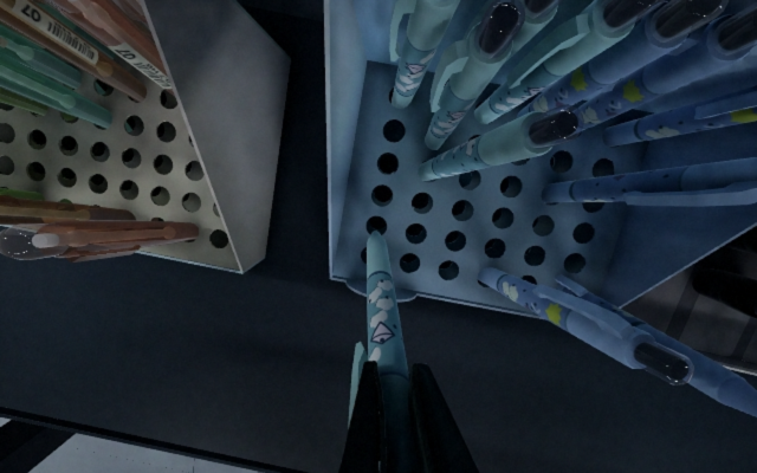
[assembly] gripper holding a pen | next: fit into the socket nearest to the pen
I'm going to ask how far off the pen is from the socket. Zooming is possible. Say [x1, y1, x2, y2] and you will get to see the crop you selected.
[300, 190, 420, 310]
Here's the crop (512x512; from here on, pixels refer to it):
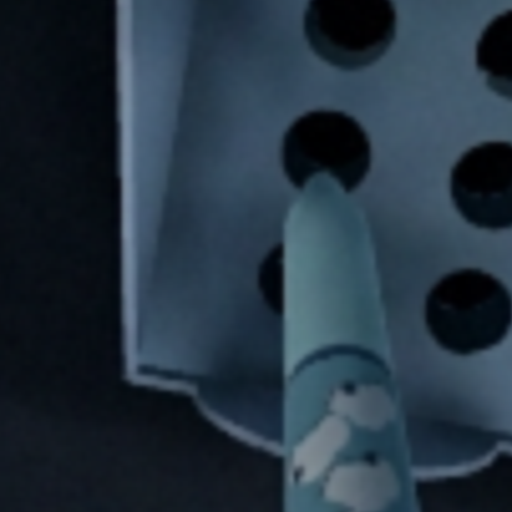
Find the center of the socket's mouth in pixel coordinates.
(325, 154)
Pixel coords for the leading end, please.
(321, 178)
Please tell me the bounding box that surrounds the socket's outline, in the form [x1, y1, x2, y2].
[280, 109, 371, 198]
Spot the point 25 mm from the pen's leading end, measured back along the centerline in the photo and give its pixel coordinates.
(329, 270)
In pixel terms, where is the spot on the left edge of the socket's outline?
(280, 154)
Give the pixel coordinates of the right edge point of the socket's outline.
(371, 155)
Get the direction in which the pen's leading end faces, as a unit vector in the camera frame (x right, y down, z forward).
[-0.04, -0.42, 0.91]
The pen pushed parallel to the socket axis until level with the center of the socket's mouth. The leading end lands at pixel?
(323, 171)
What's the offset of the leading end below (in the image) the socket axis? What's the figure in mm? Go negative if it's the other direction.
2.2
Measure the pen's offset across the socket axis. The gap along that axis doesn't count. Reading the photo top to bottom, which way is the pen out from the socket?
Toward the bottom
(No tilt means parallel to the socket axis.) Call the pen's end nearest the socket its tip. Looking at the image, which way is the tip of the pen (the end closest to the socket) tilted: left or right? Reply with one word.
left
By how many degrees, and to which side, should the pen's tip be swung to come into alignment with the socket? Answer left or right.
6 degrees, right
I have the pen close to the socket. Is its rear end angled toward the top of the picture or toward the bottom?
Bottom
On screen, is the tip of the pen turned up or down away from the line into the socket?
up
